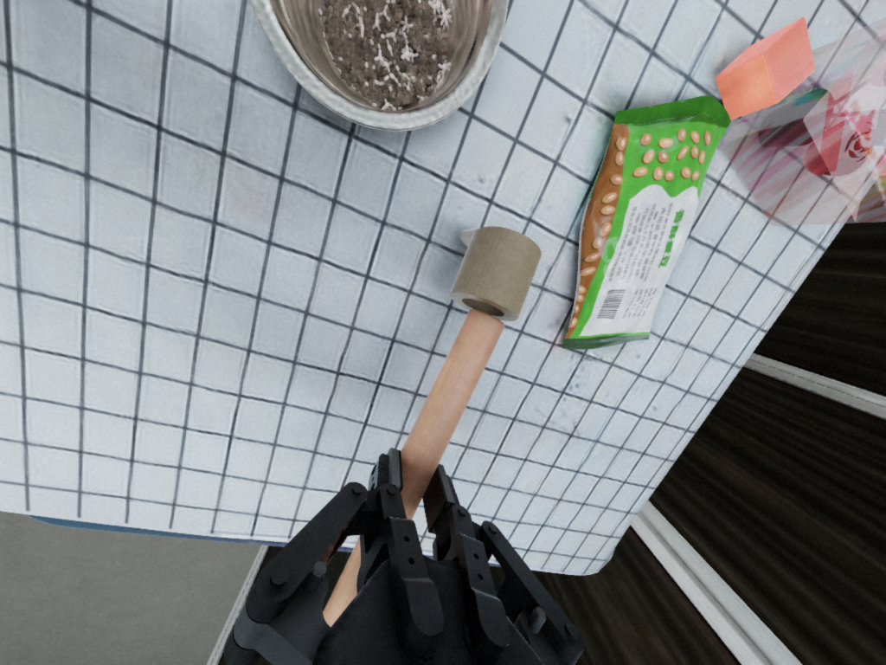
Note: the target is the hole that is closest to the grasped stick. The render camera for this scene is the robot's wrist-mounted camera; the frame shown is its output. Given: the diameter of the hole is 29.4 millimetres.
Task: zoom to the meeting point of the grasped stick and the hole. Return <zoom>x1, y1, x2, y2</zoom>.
<zoom>410, 250, 590, 430</zoom>
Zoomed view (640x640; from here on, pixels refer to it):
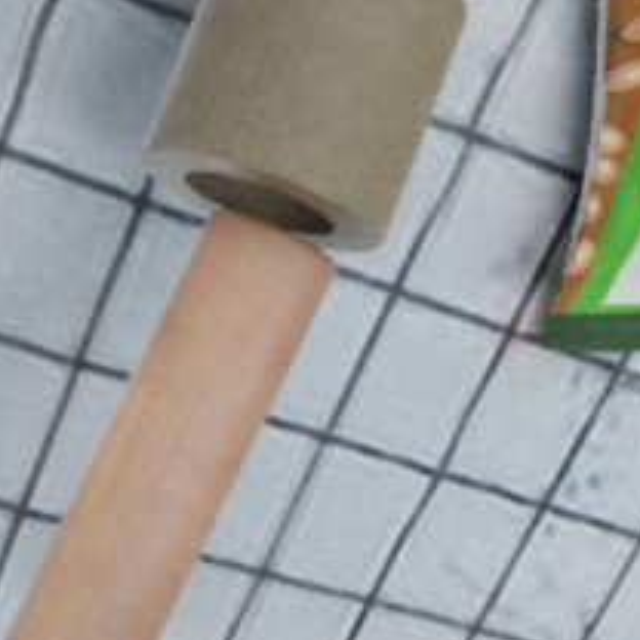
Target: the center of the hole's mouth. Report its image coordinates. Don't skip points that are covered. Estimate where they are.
(258, 204)
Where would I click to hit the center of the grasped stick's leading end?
(276, 234)
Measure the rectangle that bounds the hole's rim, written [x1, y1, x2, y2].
[184, 171, 334, 235]
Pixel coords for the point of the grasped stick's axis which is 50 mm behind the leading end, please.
(161, 471)
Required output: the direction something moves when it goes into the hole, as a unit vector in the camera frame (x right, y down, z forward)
[0.36, -0.93, 0.09]
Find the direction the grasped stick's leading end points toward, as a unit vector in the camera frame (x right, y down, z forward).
[0.44, -0.90, 0.01]
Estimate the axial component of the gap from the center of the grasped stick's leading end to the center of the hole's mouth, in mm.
3.3 mm
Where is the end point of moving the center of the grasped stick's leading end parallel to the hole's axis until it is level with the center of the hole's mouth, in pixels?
(282, 219)
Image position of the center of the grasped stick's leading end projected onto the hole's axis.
(252, 220)
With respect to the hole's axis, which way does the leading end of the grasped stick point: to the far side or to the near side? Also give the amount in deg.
near side, 4°
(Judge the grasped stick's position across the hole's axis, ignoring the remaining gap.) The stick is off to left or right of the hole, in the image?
Right
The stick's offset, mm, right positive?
5.2 mm
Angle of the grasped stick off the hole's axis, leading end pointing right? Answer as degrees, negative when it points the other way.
+5
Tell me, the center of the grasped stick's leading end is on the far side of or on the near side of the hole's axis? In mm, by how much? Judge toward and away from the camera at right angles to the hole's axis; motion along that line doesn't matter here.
Can't tell exactly from this view: somewhere between 1.0 mm to the near side and 10.0 mm to the far side. I'd look again from closer, or from another side.
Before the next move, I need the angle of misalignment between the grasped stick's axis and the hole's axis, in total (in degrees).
6°
